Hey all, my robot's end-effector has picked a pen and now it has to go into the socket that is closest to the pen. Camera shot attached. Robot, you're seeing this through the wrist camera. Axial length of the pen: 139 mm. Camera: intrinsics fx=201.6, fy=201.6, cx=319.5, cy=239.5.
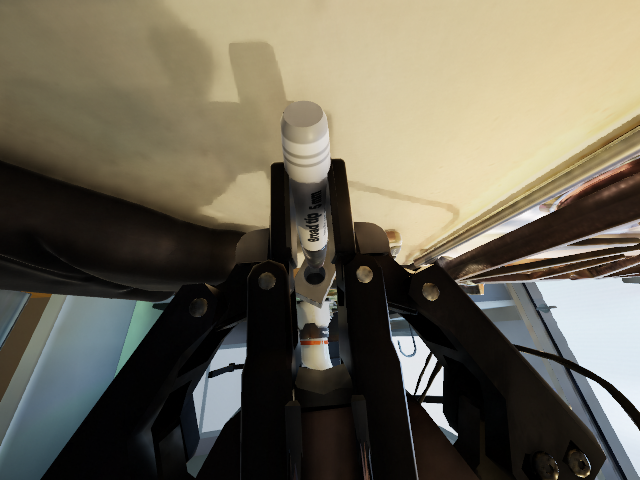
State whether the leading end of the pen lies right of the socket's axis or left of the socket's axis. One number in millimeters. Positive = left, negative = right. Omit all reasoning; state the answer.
-1.7

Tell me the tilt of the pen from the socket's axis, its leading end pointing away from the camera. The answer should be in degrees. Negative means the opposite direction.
+2

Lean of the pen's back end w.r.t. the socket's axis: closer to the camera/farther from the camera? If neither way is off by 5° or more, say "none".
none

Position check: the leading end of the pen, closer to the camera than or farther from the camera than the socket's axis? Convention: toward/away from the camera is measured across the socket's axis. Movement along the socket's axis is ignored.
farther
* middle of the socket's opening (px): [314, 273]
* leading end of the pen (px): [315, 261]
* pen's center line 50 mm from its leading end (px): [313, 239]
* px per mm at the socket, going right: 1.1
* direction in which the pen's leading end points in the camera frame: [0.01, 0.39, 0.92]
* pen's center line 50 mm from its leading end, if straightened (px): [314, 237]
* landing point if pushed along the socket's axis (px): [315, 264]
